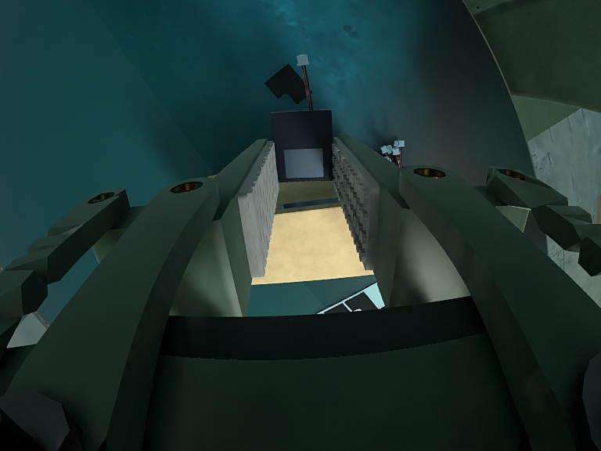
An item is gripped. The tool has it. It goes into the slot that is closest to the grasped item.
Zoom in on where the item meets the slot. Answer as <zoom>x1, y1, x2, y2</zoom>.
<zoom>170, 0, 430, 260</zoom>
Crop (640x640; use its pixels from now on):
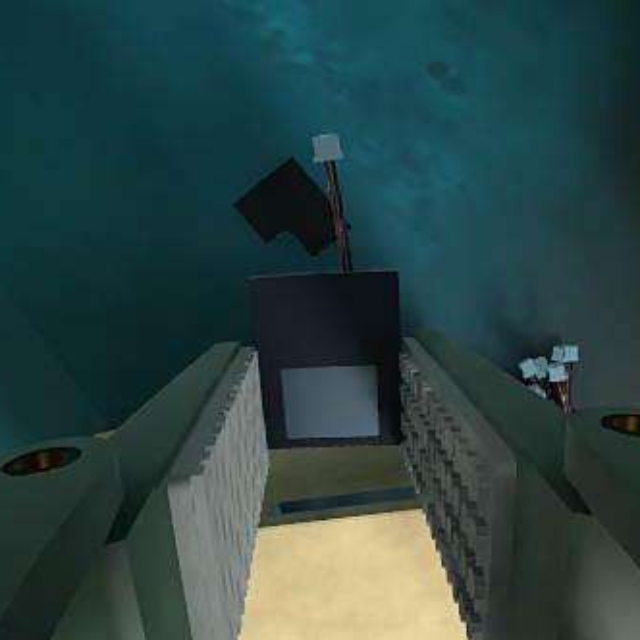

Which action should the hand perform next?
Tilt the item's rear end 6° left and 4° farther from the camera, pivoting on its leading end. Shift the item 2.9 mm farther from the camera. Then slide it straight in.

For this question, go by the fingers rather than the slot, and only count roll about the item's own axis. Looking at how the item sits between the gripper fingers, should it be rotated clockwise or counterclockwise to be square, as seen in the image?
Counterclockwise

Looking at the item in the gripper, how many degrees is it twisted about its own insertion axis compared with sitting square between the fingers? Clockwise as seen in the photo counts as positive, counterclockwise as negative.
5°

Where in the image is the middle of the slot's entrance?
[344, 500]

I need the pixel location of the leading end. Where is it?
[333, 442]

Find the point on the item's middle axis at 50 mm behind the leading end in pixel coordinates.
[315, 156]

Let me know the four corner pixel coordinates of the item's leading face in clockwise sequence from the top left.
[267, 440], [402, 436], [403, 445], [264, 449]

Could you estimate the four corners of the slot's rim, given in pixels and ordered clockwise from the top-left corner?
[279, 502], [412, 486], [413, 498], [274, 515]

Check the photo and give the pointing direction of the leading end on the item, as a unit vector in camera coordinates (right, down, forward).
[0.06, 0.87, 0.50]

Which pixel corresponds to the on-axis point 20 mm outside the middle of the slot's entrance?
[327, 398]

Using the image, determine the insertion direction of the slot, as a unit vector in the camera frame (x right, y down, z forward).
[0.16, 0.88, 0.44]

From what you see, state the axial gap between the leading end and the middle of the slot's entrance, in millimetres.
12.5 mm

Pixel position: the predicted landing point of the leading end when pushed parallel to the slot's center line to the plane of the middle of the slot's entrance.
[344, 506]
